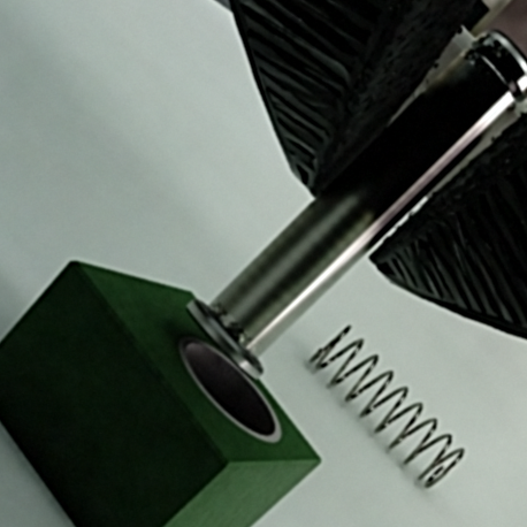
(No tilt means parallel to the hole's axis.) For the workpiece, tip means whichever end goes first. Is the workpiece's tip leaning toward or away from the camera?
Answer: It's leaning toward the camera.

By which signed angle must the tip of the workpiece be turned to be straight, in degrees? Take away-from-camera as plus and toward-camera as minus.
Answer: +12°

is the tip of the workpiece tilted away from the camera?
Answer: no

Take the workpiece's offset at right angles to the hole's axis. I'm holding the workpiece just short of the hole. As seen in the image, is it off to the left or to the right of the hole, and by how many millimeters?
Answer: To the left, 5.8 mm

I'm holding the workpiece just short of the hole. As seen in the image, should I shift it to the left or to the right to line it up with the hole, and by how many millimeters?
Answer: To the right, 5.8 mm
